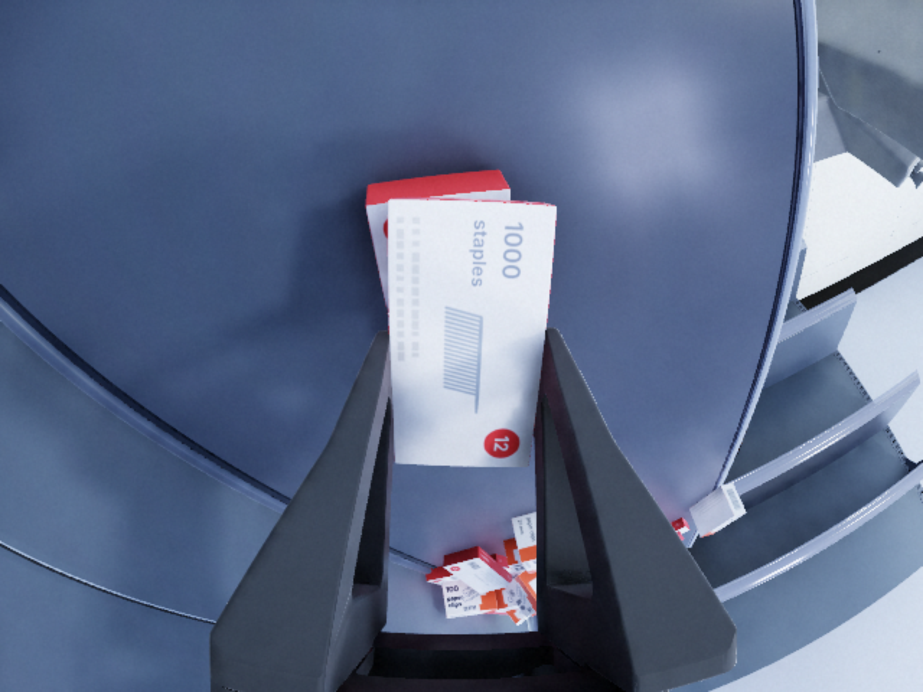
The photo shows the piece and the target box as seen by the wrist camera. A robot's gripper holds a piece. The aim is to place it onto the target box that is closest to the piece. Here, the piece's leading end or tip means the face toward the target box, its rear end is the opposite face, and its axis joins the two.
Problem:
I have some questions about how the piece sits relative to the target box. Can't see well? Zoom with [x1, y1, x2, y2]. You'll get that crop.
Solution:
[210, 20, 730, 540]
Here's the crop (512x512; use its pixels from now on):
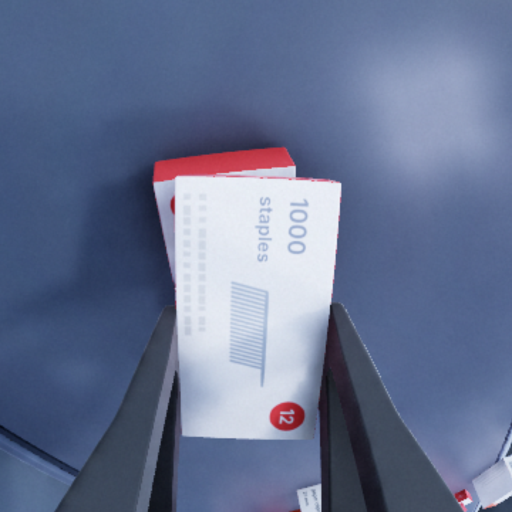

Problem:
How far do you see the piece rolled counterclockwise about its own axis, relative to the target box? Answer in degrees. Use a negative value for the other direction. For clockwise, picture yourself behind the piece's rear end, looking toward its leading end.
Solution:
-6.3

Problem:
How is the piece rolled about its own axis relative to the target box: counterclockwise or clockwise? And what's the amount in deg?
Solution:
clockwise, 6.3°

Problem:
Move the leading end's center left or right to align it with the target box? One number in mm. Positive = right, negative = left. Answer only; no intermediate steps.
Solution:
-3.4

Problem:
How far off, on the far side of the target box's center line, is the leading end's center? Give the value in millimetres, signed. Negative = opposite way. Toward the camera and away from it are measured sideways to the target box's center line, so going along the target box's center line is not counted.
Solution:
-2.9

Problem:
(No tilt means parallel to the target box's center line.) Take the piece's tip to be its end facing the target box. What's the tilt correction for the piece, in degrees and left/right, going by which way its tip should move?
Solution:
4.3° left

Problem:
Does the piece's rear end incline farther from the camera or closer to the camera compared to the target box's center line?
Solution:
closer

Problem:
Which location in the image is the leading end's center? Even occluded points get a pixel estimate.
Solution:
[252, 305]

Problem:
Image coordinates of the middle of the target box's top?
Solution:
[233, 274]

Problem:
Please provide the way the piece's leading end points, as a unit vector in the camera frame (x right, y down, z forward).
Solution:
[0.00, -0.37, 0.93]

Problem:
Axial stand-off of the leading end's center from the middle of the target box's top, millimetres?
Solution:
17.2 mm

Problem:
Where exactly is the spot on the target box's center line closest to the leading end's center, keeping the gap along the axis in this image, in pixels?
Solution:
[241, 315]

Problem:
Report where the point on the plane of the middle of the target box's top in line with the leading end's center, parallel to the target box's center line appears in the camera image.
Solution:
[243, 265]

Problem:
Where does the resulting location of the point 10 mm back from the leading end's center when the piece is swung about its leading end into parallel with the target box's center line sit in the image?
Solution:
[258, 334]
